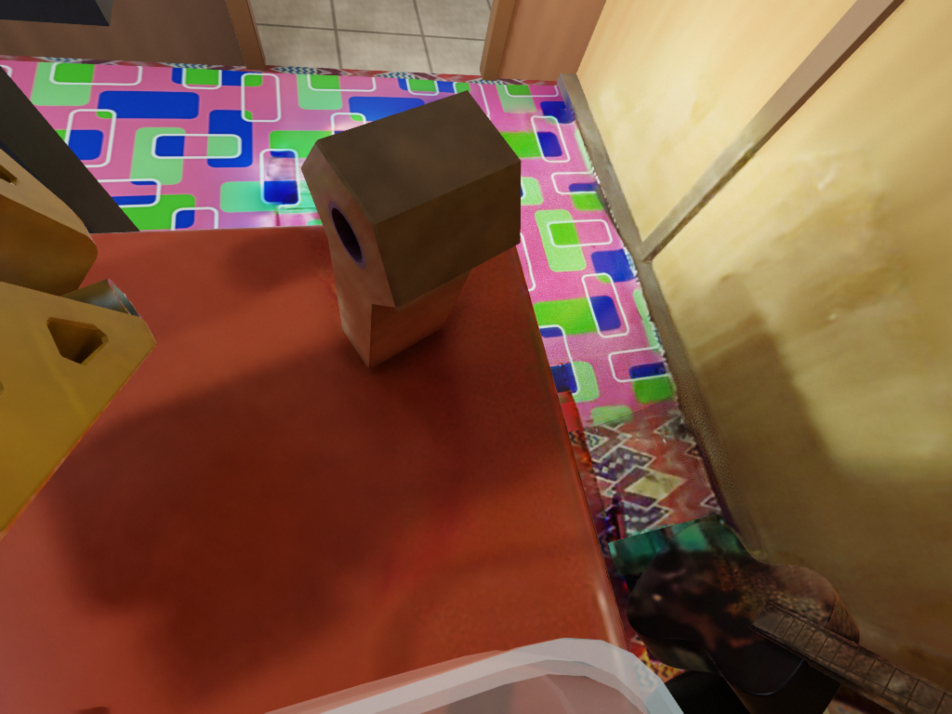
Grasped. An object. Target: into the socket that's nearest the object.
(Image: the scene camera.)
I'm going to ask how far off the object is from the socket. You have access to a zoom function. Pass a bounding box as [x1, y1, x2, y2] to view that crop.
[0, 60, 410, 470]
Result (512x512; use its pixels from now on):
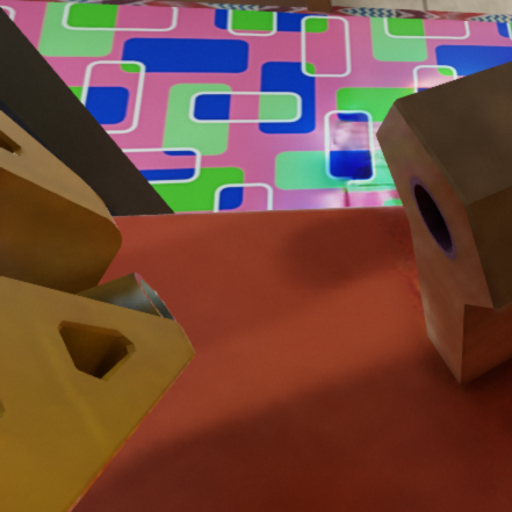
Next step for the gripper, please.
Tilt the object's tail end 2° farther from the camera, pivoting on its leading end. Shift the object 3 mm down in the image. Then guide it straight in.
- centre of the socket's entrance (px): (433, 219)
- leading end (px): (159, 304)
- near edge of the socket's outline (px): (442, 216)
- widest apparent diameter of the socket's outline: 77 px
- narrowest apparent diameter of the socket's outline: 18 px
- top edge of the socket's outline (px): (415, 183)
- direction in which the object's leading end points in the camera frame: [0.77, -0.49, 0.40]
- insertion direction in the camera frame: [0.79, -0.50, 0.37]
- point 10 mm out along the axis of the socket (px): (365, 248)
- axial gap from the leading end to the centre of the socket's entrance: 33 mm
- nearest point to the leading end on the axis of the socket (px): (177, 330)
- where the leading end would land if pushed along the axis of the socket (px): (421, 196)
